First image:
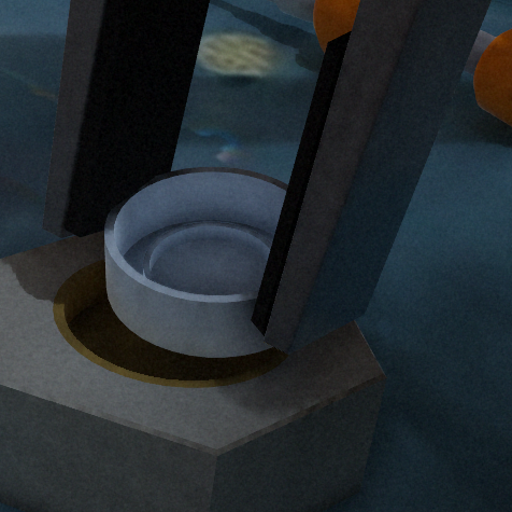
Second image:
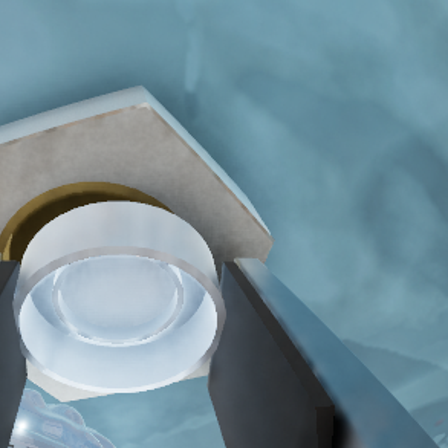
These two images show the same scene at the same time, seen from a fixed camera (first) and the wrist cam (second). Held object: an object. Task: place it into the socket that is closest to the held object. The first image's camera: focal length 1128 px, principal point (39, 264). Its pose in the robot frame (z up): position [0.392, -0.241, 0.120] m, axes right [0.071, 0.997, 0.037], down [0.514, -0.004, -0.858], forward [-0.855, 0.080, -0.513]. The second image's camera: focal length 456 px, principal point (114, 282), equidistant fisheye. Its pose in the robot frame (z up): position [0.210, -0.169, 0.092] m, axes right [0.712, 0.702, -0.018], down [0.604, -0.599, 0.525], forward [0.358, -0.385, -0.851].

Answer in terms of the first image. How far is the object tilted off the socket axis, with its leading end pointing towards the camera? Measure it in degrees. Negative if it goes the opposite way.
-10

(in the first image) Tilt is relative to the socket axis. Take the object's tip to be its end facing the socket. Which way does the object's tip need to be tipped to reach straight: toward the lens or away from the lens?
Toward the lens, by 10°.

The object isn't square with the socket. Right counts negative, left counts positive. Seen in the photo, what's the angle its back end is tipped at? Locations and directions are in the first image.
4°

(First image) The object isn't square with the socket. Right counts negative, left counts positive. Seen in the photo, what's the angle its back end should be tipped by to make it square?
-4°

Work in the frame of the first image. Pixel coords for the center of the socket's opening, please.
(174, 313)

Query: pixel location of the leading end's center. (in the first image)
(211, 288)

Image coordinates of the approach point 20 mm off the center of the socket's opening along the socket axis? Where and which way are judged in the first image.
(187, 206)

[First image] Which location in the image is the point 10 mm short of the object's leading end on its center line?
(213, 239)

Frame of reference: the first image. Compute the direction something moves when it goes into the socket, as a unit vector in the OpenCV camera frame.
[-0.04, 0.86, 0.51]

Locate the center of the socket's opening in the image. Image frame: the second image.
(95, 282)

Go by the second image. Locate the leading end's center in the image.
(117, 280)

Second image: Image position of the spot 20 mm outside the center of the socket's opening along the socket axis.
(88, 350)

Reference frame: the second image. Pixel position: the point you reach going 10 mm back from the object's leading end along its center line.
(118, 322)

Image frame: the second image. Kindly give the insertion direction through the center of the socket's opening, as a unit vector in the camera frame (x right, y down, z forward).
[0.02, -0.53, 0.85]

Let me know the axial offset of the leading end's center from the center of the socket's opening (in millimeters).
5 mm

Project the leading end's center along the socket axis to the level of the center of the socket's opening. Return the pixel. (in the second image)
(118, 266)

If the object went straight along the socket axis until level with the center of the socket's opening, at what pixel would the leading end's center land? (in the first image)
(208, 315)

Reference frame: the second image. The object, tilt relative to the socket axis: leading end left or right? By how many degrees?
Left, 2 degrees

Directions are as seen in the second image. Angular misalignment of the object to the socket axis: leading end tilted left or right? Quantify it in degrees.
Left, 2 degrees

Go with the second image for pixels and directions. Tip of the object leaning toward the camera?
Yes

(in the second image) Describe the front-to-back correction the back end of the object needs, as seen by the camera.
Leaning toward the camera
